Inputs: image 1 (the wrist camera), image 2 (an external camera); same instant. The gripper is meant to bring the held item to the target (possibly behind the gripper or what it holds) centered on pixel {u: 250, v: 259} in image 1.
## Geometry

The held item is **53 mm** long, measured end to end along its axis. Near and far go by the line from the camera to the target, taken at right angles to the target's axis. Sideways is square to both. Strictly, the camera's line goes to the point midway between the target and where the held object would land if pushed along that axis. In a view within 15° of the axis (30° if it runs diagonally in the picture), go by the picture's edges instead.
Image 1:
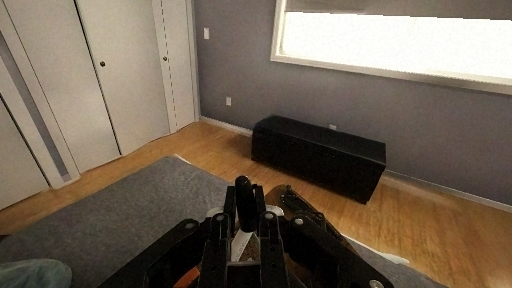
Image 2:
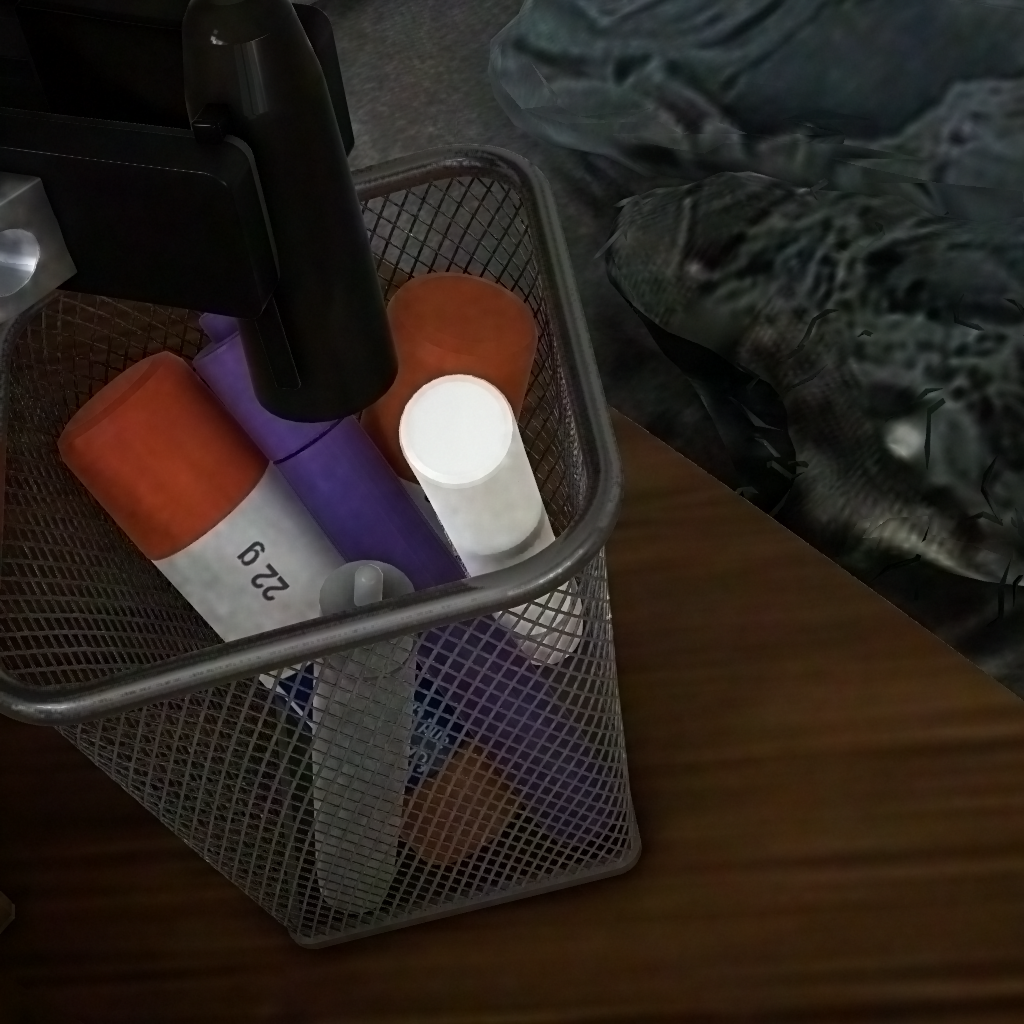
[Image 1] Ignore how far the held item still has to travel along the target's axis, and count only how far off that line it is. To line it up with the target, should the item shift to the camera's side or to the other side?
the camera's side

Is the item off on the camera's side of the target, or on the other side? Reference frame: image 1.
the other side

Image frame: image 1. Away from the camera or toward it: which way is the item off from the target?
away

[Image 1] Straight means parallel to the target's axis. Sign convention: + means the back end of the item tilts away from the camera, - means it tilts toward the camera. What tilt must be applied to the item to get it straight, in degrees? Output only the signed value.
-5

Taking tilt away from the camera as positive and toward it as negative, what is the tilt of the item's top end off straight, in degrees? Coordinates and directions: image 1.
+5°

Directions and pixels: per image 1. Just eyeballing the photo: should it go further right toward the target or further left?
It should go further right.

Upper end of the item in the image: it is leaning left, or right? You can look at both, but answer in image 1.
left

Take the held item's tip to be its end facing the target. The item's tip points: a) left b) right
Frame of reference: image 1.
b

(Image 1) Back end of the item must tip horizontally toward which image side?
Right
